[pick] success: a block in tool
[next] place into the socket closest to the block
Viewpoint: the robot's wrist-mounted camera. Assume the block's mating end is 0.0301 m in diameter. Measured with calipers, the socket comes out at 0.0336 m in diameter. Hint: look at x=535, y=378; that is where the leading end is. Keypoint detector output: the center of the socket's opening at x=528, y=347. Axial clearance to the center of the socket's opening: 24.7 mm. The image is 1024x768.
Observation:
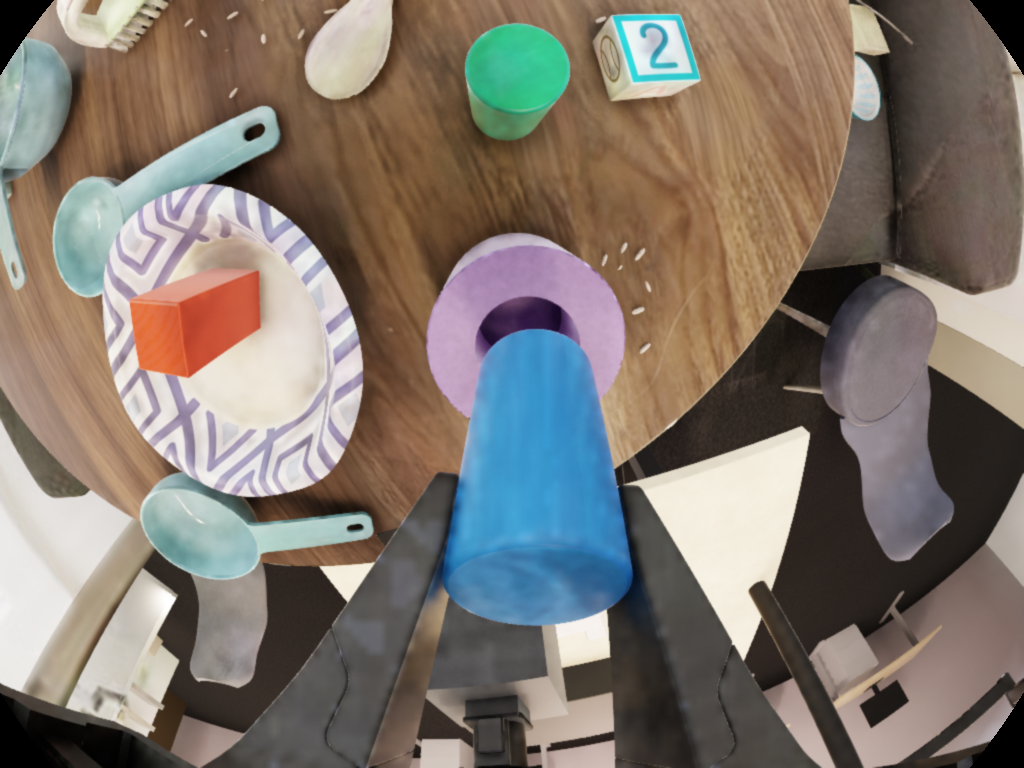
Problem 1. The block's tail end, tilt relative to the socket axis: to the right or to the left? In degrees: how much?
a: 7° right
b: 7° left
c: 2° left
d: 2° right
b
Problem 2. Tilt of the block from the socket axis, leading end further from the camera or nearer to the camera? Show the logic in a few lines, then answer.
Leading end at x=535, y=378
50 mm back along its center line: x=539, y=541
If it were straight, that would be at x=568, y=508
The difference has a component of 29.4 px further from the camera
At about 4.22 px/mm, that's 29.4 / 4.22 = 7.0 mm
Its tail end leans asin(7.0 / 50) = 8° that way, so its leading end points nearer to the camera
So: Nearer
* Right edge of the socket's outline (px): x=579, y=334
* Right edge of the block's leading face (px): x=592, y=367
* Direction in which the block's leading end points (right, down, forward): [0.03, -0.57, 0.82]
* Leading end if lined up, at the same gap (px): x=536, y=379
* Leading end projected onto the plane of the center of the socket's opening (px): x=527, y=346
